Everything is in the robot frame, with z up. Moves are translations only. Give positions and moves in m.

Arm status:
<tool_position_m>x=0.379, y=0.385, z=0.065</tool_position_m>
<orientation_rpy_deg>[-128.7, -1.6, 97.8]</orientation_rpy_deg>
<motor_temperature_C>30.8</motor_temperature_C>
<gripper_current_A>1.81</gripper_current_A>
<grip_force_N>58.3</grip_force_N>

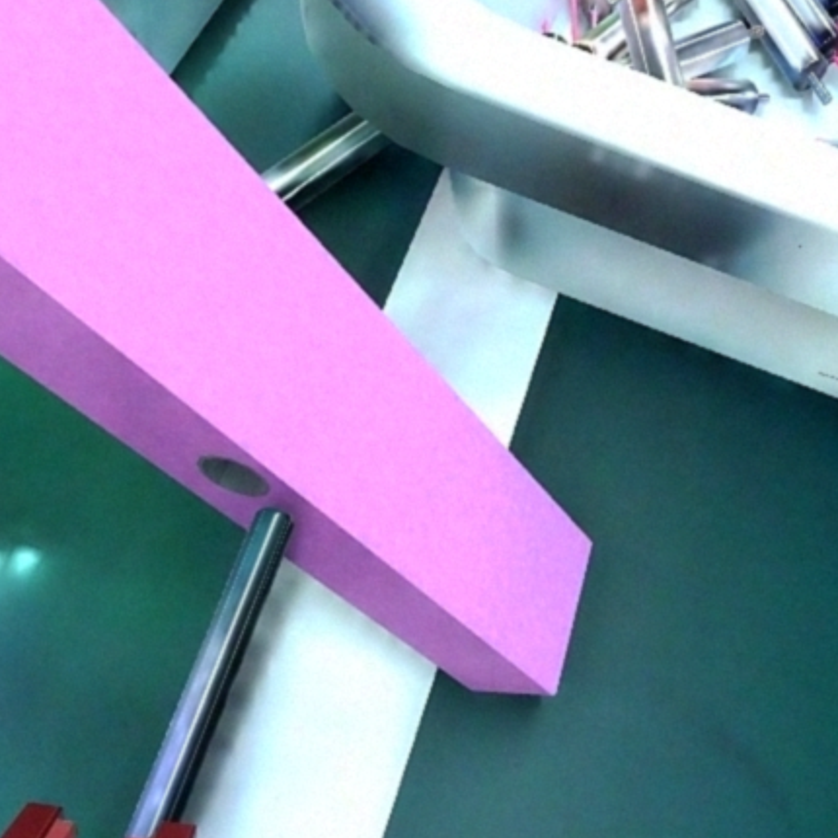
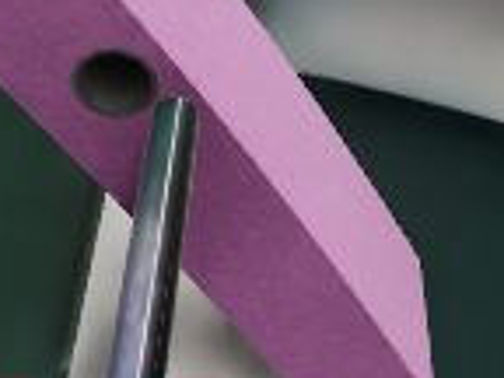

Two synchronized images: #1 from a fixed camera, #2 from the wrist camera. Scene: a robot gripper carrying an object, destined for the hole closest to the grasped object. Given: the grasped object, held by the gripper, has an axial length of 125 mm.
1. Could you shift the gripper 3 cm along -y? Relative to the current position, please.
x=0.000, y=-0.030, z=0.000
